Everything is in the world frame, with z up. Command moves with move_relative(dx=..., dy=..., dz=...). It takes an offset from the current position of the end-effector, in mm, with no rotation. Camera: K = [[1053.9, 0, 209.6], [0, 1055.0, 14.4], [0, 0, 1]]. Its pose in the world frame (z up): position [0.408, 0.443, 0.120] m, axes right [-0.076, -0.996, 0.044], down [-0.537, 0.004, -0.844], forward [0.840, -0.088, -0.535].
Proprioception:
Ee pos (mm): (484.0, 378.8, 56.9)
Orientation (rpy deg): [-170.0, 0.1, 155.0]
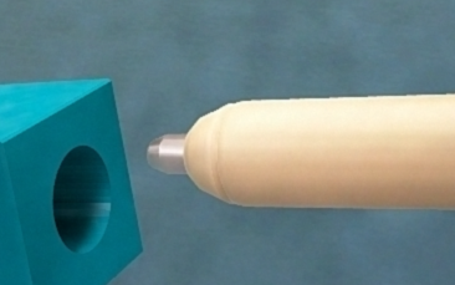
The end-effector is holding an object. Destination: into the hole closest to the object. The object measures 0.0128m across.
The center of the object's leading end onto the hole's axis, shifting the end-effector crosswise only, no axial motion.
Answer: move_relative(dx=-1.6, dy=-1.7, dz=-6.3)
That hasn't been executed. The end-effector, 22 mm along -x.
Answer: move_relative(dx=-22.0, dy=0.0, dz=0.0)
